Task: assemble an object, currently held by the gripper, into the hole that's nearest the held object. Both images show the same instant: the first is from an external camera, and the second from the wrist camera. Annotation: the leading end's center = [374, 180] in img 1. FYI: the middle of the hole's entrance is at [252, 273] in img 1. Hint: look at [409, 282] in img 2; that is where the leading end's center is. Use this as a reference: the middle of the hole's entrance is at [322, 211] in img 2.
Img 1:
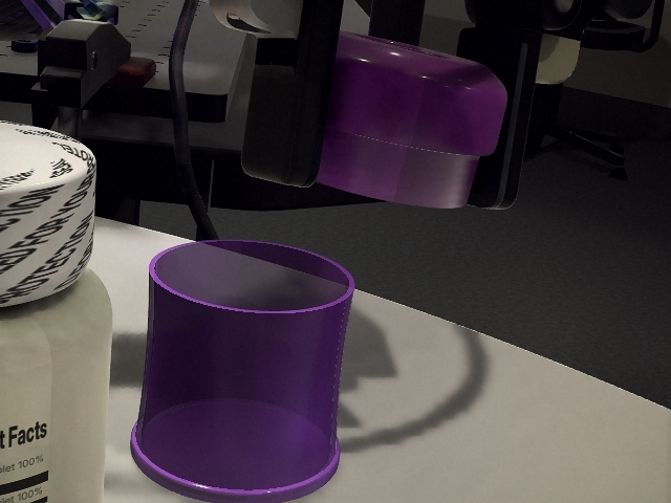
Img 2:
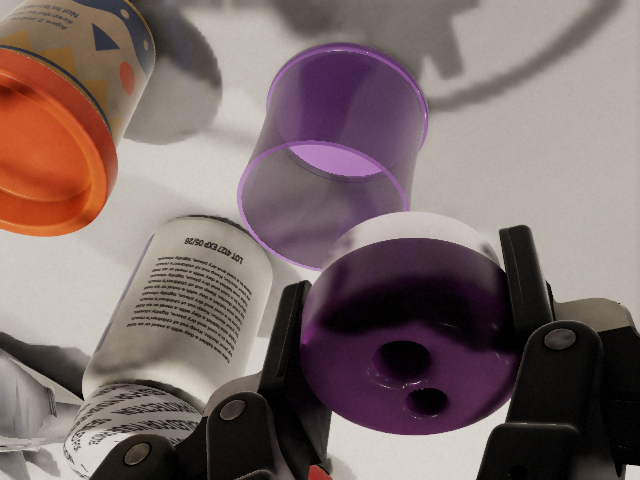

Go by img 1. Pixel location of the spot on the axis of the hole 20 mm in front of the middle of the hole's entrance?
[261, 182]

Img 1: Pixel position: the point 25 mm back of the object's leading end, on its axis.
[401, 62]

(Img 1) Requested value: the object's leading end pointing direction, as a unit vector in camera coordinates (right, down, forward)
[-0.22, 0.95, 0.23]

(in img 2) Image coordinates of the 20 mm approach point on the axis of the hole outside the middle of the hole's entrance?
[307, 269]

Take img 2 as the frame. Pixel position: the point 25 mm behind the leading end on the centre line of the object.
[413, 368]

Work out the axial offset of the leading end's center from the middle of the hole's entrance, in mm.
21.9 mm

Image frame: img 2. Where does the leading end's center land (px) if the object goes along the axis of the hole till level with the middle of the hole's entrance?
[418, 216]

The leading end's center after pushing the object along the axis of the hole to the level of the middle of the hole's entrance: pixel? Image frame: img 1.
[361, 277]

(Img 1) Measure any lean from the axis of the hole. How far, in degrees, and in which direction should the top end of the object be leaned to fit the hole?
6° to the left

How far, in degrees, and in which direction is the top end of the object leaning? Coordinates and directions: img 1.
6° to the right

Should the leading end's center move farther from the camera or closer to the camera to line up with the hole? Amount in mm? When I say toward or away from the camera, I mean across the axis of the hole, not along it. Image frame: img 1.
Closer, 4.9 mm

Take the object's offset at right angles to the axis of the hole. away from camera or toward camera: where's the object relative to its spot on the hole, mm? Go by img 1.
away from camera, 4.9 mm

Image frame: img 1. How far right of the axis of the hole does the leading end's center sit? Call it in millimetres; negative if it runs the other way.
23.1

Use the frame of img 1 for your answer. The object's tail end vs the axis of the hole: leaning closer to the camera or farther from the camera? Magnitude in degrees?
Farther, 5°

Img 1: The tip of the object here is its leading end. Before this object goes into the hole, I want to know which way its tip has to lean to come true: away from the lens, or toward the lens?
Away from the lens
